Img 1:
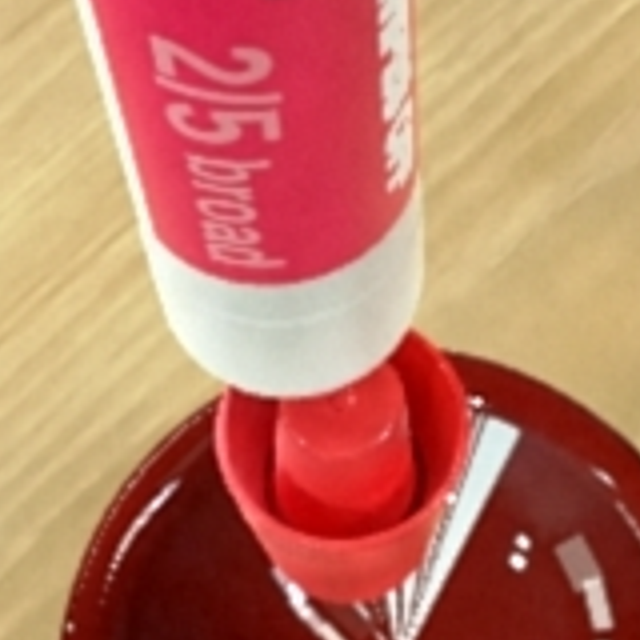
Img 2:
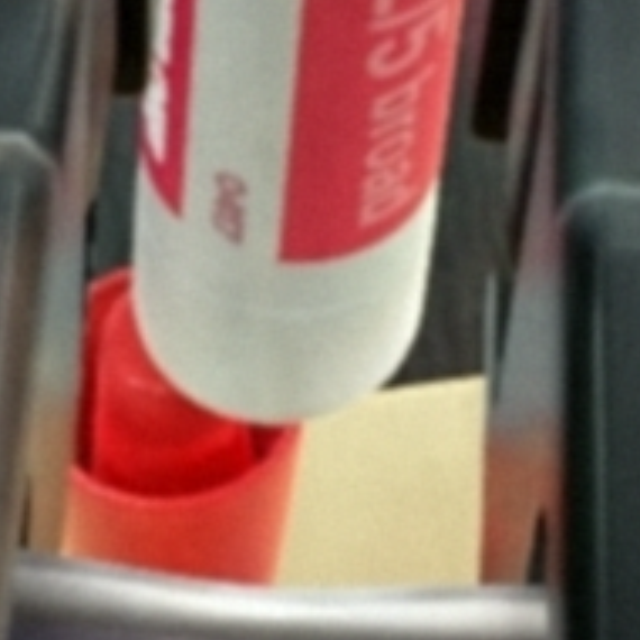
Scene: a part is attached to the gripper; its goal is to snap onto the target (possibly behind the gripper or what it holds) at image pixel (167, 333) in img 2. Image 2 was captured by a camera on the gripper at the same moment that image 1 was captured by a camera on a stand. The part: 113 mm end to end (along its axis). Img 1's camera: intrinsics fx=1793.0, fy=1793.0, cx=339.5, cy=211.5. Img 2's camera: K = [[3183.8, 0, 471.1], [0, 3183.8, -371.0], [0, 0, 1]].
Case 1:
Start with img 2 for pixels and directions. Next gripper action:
Swing the part's tail end 3 deg left, pivoting on its bottom. Shift the part 7.0 mm left and 2.3 mm away from the camera. Then slide it straight on.
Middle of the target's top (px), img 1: (342, 400)
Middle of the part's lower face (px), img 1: (292, 281)
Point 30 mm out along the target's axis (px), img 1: (330, 220)
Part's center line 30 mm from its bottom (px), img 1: (255, 40)
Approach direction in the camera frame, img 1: [0.02, 0.43, 0.90]
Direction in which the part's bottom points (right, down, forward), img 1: [0.04, 0.48, 0.88]
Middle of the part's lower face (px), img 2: (276, 303)
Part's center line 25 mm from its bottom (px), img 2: (299, 59)
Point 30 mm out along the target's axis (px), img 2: (156, 38)
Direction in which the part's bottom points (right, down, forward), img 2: [-0.10, 0.71, 0.69]
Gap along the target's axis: 6.2 mm
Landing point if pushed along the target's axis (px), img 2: (275, 360)
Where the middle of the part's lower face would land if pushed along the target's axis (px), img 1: (296, 315)

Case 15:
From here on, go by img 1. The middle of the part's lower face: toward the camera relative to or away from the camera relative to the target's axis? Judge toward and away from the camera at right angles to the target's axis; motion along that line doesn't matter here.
Away
